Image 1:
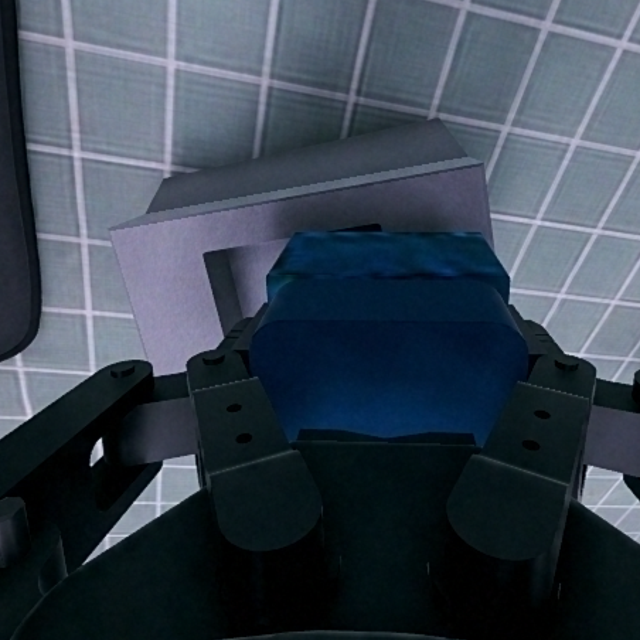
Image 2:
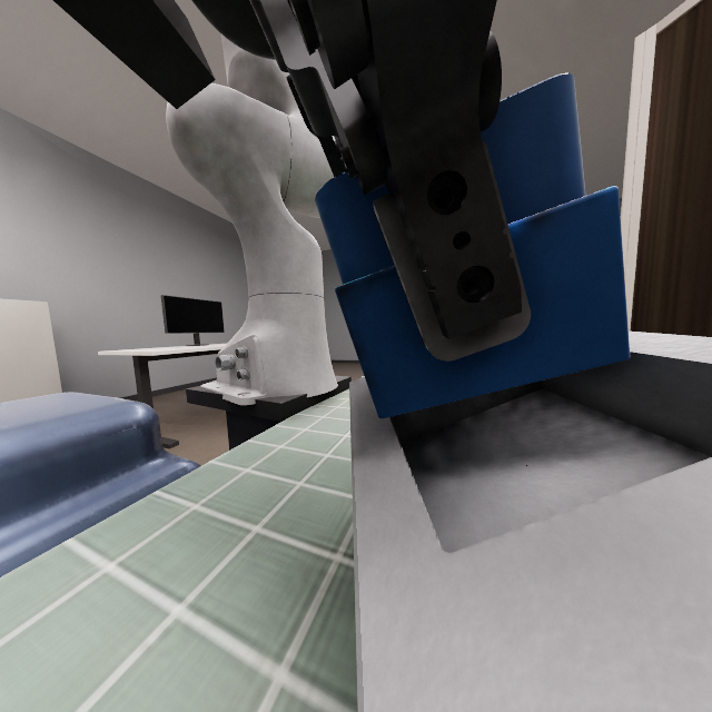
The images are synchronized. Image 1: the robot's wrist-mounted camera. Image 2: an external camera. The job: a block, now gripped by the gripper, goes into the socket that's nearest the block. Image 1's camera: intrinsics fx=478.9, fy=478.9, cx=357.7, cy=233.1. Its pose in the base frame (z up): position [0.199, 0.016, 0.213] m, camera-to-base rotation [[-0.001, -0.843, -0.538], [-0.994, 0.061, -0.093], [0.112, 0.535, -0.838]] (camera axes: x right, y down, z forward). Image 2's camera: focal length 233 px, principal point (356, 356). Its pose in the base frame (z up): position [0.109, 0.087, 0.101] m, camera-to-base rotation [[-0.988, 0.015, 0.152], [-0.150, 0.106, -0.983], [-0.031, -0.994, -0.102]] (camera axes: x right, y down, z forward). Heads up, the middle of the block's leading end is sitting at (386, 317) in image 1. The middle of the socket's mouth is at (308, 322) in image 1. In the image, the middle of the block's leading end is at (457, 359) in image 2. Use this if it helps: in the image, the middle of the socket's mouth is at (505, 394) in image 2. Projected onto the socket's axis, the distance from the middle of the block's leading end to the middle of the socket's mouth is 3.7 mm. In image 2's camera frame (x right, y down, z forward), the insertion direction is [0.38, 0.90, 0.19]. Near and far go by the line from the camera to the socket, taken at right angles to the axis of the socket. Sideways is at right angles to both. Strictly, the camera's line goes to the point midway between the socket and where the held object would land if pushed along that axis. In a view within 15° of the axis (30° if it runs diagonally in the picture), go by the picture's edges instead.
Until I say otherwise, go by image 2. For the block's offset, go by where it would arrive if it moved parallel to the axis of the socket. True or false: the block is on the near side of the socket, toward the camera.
False
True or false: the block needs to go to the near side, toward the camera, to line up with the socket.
True
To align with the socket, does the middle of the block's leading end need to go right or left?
right
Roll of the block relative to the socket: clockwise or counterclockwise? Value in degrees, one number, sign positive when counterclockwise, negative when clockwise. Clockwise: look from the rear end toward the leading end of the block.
-9.5
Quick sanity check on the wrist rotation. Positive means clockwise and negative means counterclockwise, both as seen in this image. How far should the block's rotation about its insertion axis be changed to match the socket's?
-9.5°
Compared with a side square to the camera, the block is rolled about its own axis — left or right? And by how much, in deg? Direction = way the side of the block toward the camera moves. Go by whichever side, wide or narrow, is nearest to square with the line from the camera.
right, 12.2 degrees
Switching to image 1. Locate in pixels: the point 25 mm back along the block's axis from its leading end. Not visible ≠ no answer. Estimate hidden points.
(386, 355)
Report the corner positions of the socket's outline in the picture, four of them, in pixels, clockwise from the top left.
(201, 252), (380, 222), (409, 388), (243, 411)
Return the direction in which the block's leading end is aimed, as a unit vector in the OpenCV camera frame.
[0.06, -0.29, 0.95]
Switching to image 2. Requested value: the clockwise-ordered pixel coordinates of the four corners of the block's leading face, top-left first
(380, 359), (503, 323), (634, 359), (378, 420)
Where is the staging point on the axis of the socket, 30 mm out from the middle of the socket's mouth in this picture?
(474, 289)
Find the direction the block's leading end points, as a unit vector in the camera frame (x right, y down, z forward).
[0.32, 0.92, 0.22]
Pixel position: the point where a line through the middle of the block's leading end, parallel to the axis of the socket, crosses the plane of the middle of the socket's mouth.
(460, 367)
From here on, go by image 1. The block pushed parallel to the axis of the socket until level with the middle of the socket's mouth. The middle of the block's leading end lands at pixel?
(386, 313)
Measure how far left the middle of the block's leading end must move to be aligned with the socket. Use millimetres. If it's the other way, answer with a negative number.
27
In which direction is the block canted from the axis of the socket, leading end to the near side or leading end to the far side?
near side
